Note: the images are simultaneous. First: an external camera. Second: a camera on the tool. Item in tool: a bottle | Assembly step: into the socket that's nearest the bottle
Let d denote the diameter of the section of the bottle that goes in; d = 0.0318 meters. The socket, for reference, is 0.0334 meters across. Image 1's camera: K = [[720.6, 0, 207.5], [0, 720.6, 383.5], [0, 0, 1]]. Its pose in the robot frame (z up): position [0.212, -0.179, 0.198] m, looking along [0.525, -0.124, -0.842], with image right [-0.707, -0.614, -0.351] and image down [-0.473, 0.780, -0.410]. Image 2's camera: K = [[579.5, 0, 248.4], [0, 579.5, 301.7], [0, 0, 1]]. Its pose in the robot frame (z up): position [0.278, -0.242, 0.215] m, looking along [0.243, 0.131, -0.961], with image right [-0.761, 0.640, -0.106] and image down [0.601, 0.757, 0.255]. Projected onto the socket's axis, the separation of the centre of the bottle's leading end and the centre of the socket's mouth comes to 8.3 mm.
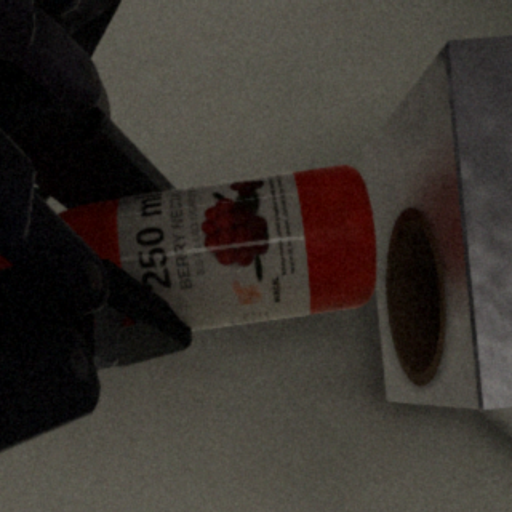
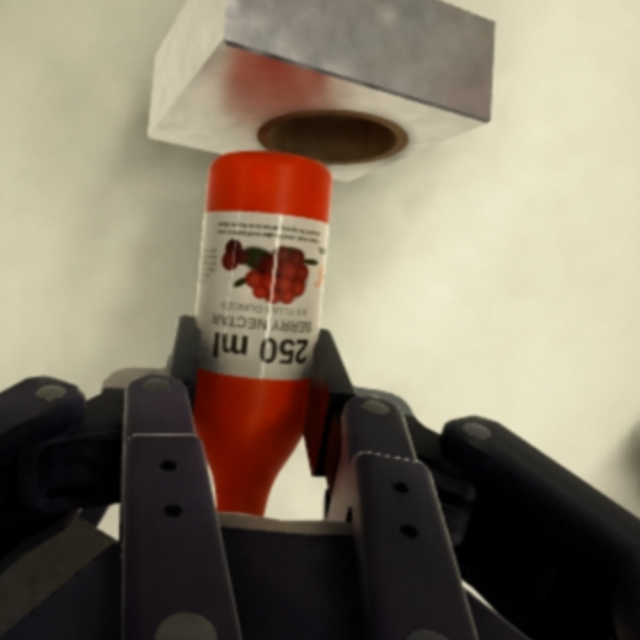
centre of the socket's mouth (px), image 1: (412, 298)
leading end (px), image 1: (365, 235)
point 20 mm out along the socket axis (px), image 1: (323, 306)
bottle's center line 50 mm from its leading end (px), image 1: (146, 267)
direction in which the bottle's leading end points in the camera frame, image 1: [0.99, -0.13, -0.07]
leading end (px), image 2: (271, 162)
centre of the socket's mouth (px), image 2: (331, 140)
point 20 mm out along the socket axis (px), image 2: (325, 215)
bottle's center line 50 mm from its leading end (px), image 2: (254, 356)
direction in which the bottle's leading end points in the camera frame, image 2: [0.09, -1.00, -0.03]
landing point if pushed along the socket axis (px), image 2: (273, 131)
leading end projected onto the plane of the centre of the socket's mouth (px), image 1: (401, 232)
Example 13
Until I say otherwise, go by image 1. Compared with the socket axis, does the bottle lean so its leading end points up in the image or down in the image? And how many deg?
up, 3°
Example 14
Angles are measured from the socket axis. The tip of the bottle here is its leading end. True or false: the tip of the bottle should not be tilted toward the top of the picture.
True
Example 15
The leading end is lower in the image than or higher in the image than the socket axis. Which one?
higher
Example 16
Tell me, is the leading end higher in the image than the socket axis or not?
yes
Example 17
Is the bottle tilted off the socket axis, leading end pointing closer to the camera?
yes
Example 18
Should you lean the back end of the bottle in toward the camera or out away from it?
toward
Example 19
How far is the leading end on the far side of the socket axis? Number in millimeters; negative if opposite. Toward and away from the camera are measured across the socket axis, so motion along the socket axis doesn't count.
5
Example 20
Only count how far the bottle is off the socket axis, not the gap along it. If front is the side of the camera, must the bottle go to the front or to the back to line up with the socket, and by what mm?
To the front, 5 mm.
